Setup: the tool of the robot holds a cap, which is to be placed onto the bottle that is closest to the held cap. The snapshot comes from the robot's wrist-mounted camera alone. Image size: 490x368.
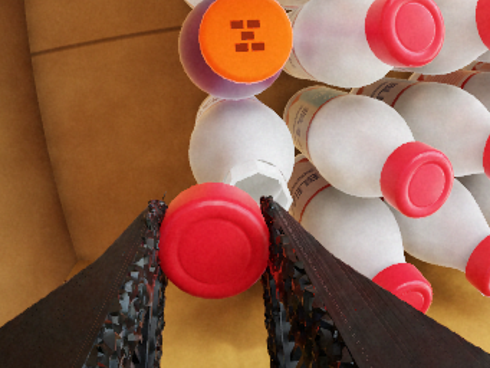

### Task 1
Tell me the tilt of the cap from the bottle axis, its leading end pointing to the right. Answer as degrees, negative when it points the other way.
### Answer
-1
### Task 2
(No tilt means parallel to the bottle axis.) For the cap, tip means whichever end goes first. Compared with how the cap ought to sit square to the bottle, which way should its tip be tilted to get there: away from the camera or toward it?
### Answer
Toward it
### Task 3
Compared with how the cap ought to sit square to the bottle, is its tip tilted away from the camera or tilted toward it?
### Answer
Away from the camera
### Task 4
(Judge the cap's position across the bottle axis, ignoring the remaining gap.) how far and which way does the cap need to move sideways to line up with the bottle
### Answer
14.9 mm right
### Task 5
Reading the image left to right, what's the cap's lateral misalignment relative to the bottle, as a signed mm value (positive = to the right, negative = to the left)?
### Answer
-14.9 mm
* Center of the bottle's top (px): (257, 202)
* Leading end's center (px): (213, 232)
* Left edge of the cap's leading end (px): (162, 240)
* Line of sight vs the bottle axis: 24°
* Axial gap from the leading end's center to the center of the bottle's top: 21.1 mm
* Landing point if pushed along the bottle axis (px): (212, 203)
